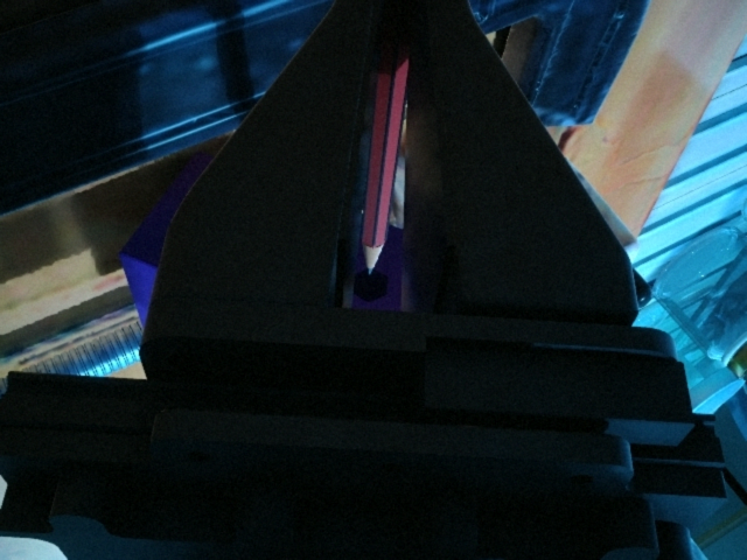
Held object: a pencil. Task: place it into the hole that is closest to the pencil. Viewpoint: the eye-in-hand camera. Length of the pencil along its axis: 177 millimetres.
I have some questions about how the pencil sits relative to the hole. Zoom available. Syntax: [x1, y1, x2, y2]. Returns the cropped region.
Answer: [290, 190, 440, 340]
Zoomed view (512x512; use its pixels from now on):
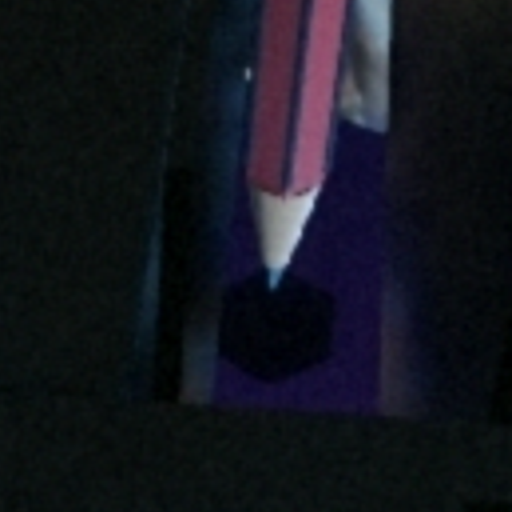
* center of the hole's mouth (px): [273, 324]
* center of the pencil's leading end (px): [271, 286]
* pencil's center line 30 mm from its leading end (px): [293, 90]
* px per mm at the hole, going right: 12.2
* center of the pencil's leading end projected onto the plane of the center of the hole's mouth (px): [267, 332]
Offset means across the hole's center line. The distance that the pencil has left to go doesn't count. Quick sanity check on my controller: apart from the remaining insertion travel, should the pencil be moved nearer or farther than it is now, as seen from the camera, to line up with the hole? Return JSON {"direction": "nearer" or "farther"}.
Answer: {"direction": "farther"}
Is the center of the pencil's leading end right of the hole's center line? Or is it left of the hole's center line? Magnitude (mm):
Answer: left, 0.4 mm
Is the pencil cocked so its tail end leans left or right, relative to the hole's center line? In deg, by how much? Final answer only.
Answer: right, 1 deg
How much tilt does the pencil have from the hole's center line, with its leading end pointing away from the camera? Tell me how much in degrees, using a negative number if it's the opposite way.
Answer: 7
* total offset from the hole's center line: 0.9 mm
